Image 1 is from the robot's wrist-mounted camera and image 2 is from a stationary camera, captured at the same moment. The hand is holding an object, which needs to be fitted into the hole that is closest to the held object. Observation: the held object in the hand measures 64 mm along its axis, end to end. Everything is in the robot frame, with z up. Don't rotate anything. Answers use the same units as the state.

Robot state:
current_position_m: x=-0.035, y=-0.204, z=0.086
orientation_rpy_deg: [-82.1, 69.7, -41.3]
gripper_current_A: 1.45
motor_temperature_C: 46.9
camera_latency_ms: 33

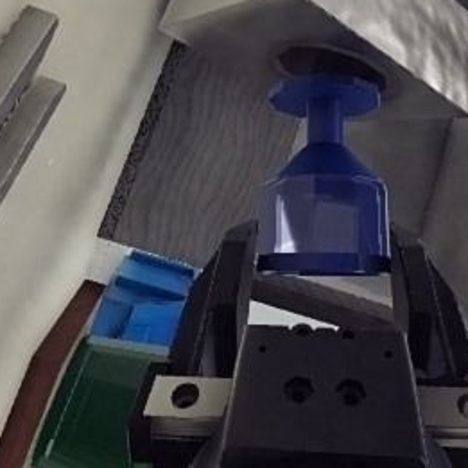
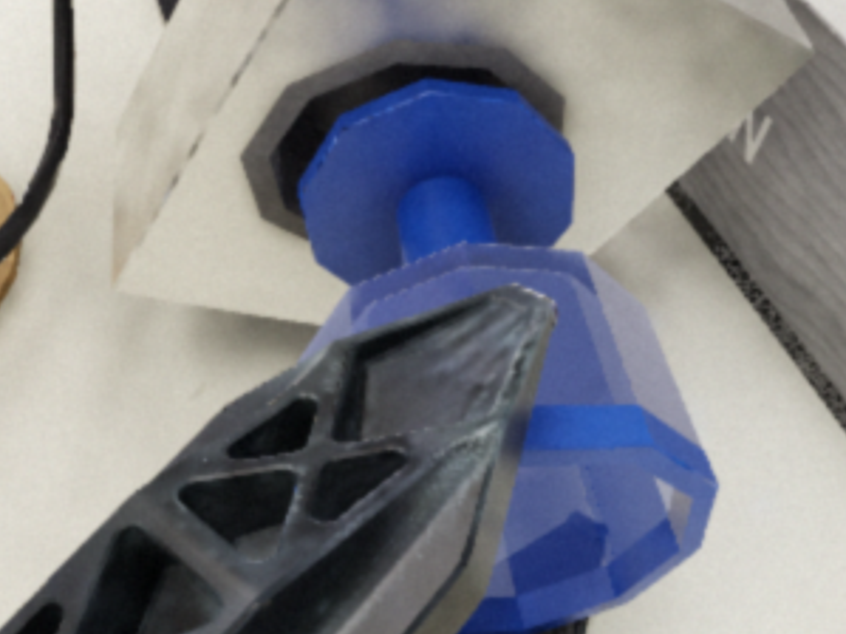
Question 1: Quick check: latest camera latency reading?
33 ms
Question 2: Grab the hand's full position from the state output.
x=-0.035, y=-0.204, z=0.086
